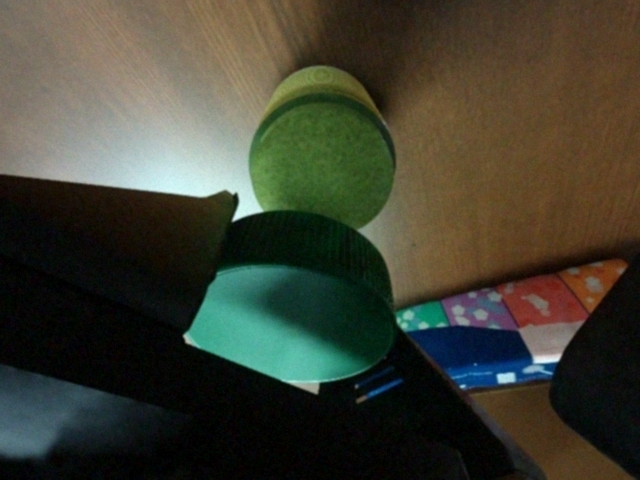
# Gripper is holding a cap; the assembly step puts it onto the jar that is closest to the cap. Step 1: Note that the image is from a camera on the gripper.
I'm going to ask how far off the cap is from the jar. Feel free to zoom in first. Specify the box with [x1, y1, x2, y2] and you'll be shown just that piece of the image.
[120, 0, 490, 370]
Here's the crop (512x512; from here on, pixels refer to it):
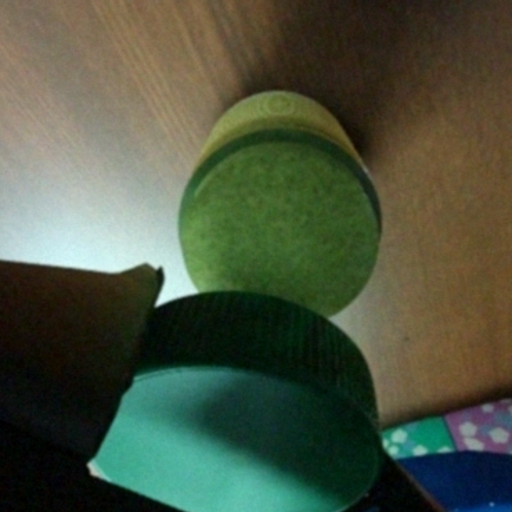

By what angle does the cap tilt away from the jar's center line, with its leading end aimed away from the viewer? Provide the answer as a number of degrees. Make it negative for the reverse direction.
1

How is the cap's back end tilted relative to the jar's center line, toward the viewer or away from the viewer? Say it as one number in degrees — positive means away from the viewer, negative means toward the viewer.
-1

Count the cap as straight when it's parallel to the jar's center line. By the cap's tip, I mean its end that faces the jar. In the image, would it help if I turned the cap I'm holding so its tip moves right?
No

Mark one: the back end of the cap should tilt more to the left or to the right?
right

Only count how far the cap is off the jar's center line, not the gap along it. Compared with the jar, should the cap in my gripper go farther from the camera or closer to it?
It should go closer to the camera.

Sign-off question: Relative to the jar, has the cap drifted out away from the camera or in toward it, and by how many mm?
Out away from the camera, 20.1 mm

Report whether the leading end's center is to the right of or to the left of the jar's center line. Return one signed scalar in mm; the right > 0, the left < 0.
-8.8

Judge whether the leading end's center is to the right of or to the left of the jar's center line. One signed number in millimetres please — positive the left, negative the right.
8.8

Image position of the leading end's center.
x=243, y=396

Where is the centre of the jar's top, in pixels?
x=280, y=257

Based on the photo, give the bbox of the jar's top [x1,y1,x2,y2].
[181, 153, 379, 331]

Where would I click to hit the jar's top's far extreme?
x=275, y=331

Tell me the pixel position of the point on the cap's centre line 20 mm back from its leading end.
x=231, y=467

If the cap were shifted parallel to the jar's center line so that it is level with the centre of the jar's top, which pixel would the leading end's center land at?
x=250, y=309

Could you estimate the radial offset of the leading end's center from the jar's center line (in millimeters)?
21.9 mm

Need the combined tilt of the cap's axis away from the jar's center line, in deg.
3 deg
